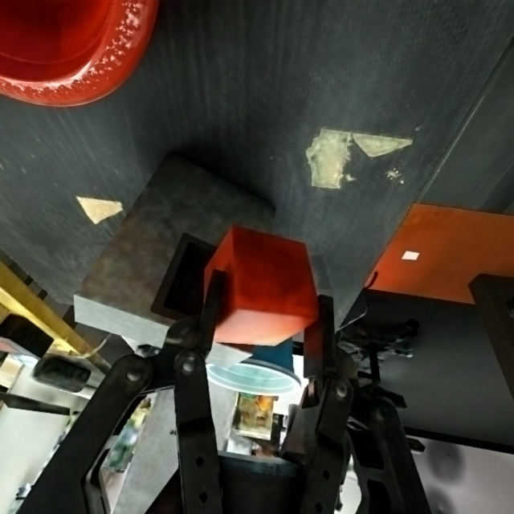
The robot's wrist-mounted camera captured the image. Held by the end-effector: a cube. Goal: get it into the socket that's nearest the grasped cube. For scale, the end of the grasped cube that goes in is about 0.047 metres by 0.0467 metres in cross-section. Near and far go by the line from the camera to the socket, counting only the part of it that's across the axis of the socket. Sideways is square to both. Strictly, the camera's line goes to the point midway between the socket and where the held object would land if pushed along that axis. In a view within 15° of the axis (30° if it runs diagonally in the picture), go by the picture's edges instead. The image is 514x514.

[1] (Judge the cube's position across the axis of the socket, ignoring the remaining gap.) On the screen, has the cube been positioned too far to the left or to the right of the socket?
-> It has been positioned too far to the right.

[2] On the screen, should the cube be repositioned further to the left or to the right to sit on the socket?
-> It should be repositioned further to the left.

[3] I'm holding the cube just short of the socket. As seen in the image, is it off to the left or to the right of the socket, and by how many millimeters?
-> To the right, 21.2 mm

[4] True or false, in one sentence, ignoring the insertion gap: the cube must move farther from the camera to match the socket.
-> True, it must move farther from the camera.

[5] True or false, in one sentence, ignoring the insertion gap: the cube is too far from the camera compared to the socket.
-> False, it is not too far from the camera.

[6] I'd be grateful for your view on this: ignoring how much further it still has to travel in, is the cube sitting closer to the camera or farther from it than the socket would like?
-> closer

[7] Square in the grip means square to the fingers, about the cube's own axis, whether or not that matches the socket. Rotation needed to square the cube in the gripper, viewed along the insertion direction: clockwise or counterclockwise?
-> Clockwise

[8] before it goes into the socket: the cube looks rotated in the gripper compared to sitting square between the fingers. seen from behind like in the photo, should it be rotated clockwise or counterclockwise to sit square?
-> clockwise

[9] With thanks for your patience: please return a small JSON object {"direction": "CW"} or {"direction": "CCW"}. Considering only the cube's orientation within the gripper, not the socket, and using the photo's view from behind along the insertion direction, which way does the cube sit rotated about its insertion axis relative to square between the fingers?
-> {"direction": "CCW"}

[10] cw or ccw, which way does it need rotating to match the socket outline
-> cw

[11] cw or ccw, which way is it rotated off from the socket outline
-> ccw

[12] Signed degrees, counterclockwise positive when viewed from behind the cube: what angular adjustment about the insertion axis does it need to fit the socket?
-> -14
